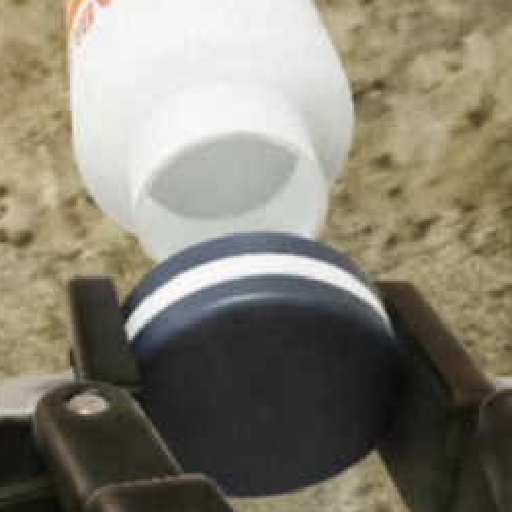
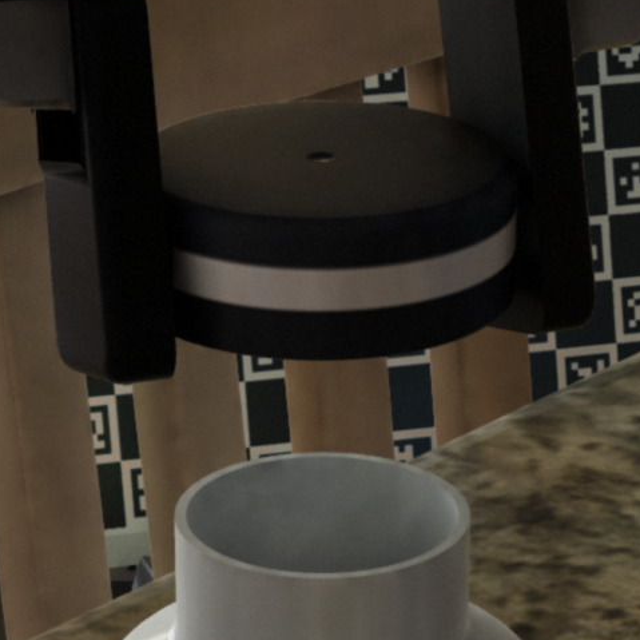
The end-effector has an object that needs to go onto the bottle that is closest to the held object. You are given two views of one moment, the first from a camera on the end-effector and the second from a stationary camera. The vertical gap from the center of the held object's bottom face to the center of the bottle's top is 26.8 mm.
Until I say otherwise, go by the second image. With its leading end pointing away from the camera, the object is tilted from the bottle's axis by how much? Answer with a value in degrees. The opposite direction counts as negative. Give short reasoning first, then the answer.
If it were straight, the object would be seen about 68° from end-on
It's seen about 69° from end-on
Its rear end leans 69 - 68 = 1° away from the camera, so its leading end points toward the camera
Answer: -1
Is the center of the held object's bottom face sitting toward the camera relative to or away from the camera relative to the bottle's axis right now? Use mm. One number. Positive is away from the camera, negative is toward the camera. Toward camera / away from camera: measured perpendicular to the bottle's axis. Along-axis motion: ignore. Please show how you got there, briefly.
The second image: leading end at (321, 290), bottle at (322, 512)
The first image: leading end at (245, 337), bottle at (230, 212)
Let g be the gap along the axis, d the offset away from the second image's camera, and s the offset to the right in the second image
s ≈ -0.1 mm
In the second image it looks 22.8 mm out along the axis: 0.9 g + 0.43 d = 22.8
In the first image it looks 18.5 mm out along the axis: 0.61 g - 0.64 d + 0.47 s = 18.5
Solving: g = 26.9 mm, d = -3.3 mm
Answer: -3.3
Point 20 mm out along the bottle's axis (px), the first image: (249, 291)
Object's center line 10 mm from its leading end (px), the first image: (256, 385)
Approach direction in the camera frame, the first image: [0.02, -0.61, 0.79]
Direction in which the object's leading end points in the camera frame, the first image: [0.02, -0.60, 0.80]
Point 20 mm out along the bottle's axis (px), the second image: (322, 339)
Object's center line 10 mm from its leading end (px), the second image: (321, 198)
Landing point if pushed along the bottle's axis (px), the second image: (321, 526)
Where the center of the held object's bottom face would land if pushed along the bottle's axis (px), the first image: (220, 228)
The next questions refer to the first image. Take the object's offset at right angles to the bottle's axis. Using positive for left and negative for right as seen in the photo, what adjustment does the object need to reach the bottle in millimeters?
-2.1 mm
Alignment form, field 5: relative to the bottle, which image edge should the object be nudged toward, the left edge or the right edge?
Right edge
